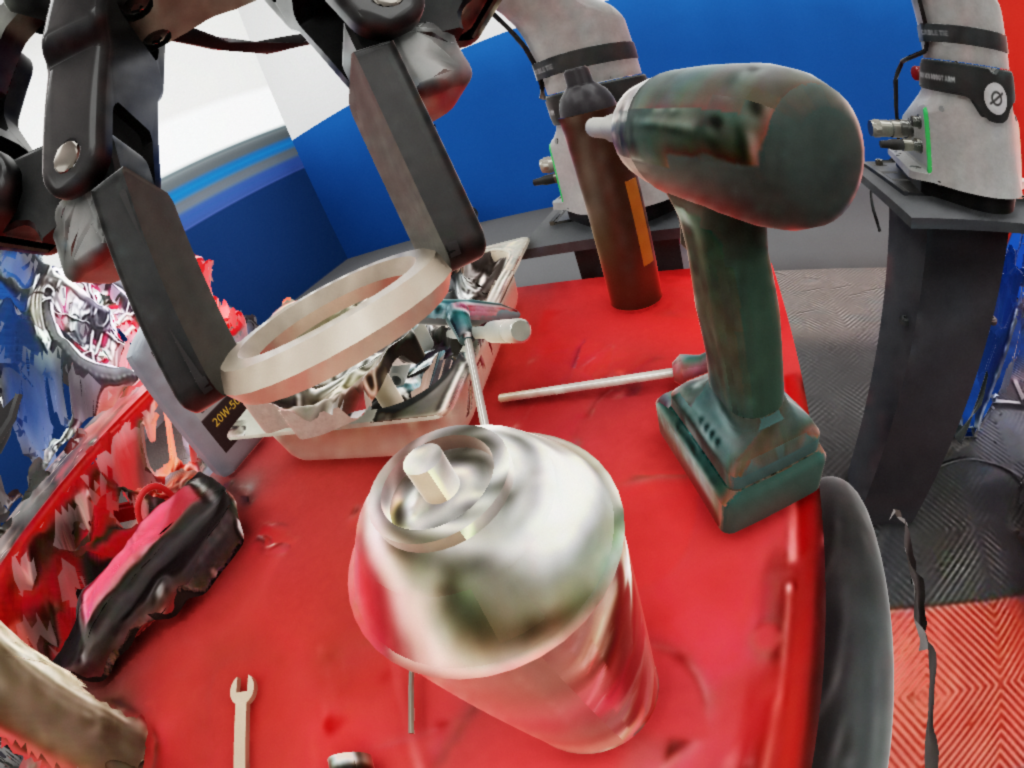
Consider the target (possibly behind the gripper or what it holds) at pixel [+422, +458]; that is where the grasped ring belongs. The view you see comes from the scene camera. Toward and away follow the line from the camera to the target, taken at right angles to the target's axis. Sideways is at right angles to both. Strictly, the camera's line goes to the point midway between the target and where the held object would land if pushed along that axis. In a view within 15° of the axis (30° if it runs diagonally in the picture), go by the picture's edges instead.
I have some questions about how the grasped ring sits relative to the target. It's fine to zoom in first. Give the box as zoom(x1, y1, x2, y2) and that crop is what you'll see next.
zoom(180, 210, 530, 560)
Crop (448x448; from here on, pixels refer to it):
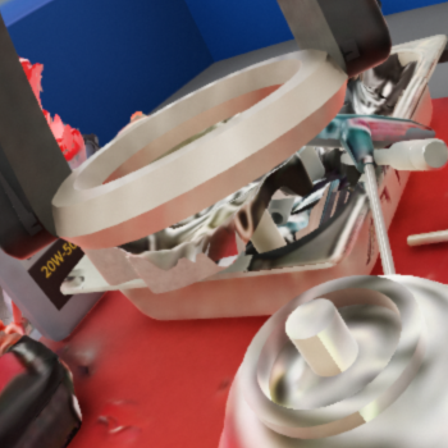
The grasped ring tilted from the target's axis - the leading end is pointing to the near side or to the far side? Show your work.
Leading end at [204, 156]
10 mm back along its center line: [168, 85]
If it were straight, that would be at [166, 87]
The difference has a component of 1.0 px to the far side
At about 1.38 px/mm, that's 1.0 / 1.38 = 0.7 mm
Its rear end leans asin(0.7 / 10) = 4° that way, so its leading end points to the near side
So: Near side
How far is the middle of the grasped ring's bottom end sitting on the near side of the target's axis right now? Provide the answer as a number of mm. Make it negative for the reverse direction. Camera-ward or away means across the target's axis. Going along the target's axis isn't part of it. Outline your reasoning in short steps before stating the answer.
Leading end at [204, 156], target at [309, 318]
Gap along the axis ≈ 27.6 mm
Pushed straight on, it lands at [298, 312]
Its miss has a component of 11.3 px to the far side
Scale that way ≈ 4.05 px/mm
Offset = 11.3 / 4.05 = 2.8 mm
So: -2.8
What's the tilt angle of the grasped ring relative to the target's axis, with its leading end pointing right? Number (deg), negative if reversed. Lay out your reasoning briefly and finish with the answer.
Leading end at [204, 156]
10 mm back along its center line: [168, 85]
If it were straight, that would be at [166, 87]
The difference has a component of 2.7 px right
At about 8.34 px/mm, that's 2.7 / 8.34 = 0.3 mm
Its rear end leans asin(0.3 / 10) = 2° that way, so its leading end points left
So: -2
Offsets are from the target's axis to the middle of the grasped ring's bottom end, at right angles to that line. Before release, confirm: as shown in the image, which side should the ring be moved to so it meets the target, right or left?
Right
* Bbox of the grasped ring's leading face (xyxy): [70, 83, 351, 254]
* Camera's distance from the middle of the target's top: 8.3 cm
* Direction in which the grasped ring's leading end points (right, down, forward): [0.33, 0.81, 0.48]
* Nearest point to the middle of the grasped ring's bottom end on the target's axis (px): [213, 158]
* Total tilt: 5°
